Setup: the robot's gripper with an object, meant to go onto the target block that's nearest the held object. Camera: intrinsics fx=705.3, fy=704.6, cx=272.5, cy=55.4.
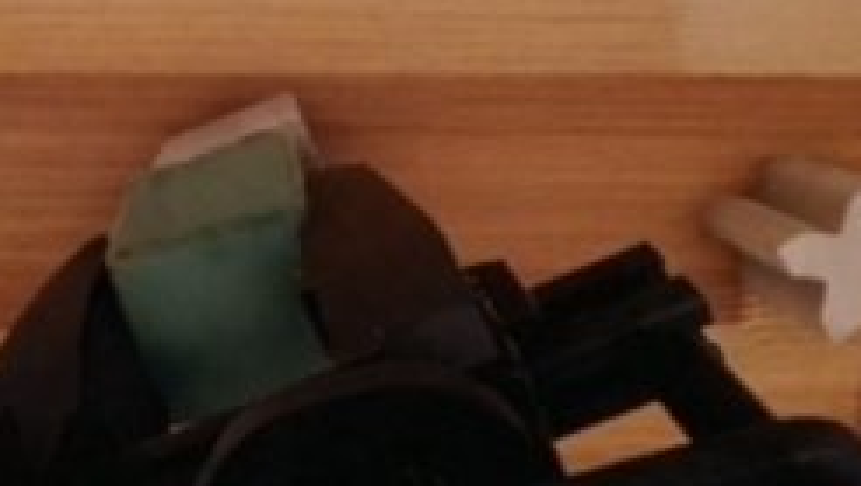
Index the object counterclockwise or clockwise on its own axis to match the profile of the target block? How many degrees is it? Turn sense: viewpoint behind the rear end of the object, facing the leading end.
counterclockwise, 6°
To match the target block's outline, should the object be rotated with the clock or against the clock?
against
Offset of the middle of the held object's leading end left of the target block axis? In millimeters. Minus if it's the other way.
+3.5
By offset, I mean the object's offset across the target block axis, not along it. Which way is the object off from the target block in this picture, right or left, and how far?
Left, 3.5 mm
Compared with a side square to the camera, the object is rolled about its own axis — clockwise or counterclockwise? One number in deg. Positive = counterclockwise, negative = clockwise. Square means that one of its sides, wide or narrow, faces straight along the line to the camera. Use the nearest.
+17
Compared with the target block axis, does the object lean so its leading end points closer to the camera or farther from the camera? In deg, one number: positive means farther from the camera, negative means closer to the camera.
-9
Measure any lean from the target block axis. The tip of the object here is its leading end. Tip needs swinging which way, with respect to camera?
Away from the camera.
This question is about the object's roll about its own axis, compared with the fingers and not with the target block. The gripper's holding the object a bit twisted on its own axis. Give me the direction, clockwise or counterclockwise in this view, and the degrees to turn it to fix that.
Counterclockwise, 8°
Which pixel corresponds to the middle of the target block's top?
[252, 216]
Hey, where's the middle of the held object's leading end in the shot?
[233, 225]
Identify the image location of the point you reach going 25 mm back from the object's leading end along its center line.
[231, 306]
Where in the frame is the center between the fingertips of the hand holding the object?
[231, 256]
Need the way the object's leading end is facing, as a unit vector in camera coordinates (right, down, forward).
[-0.05, -0.24, 0.97]
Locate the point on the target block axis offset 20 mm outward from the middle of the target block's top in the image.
[254, 256]
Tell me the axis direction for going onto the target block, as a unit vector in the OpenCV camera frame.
[-0.04, -0.09, 0.99]
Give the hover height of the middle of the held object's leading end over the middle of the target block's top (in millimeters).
3.1 mm
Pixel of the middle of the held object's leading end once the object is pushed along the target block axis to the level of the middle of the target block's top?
[233, 219]
